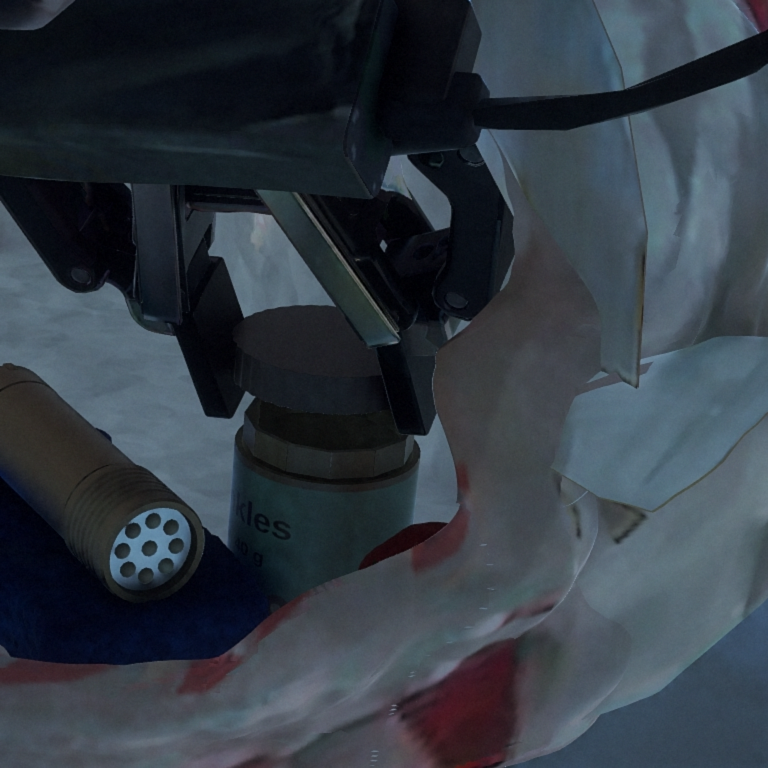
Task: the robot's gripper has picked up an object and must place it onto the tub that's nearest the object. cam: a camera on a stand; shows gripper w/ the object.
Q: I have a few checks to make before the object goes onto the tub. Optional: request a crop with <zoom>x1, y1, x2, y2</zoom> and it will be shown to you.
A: <zoom>150, 270, 510, 630</zoom>
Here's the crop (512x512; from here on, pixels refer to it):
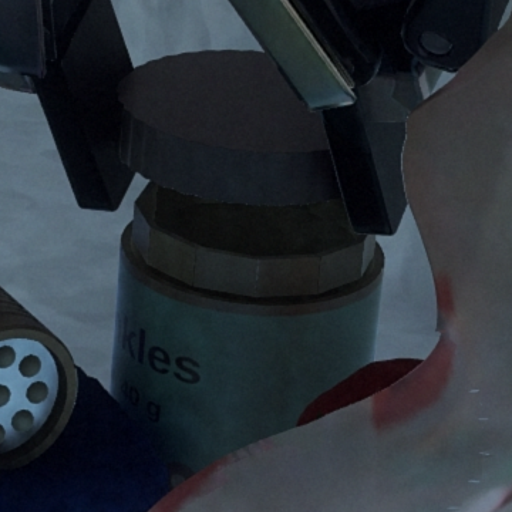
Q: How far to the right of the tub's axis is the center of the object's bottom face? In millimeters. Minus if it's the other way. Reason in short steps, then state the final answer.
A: Leading end at (250, 151), tub at (256, 209)
Gap along the axis ≈ 8.4 mm
Pushed straight on, it lands at (246, 195)
Its miss has a component of 11.0 px to the left
Scale that way ≈ 5.68 px/mm
Offset = 11.0 / 5.68 = 1.9 mm
=> -1.9
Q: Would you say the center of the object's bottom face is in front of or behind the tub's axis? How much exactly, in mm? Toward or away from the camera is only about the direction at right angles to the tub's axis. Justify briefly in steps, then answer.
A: Leading end at (250, 151), tub at (256, 209)
Gap along the axis ≈ 8.4 mm
Pushed straight on, it lands at (246, 195)
Its miss has a component of 12.8 px away from the viewer
Scale that way ≈ 2.22 px/mm
Offset = 12.8 / 2.22 = 5.8 mm
=> behind, 5.8 mm
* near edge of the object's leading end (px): (245, 205)
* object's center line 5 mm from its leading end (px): (252, 124)
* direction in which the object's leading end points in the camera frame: [-0.09, 0.92, 0.38]
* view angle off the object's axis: 68°
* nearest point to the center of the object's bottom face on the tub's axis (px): (260, 164)
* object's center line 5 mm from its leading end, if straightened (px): (252, 124)
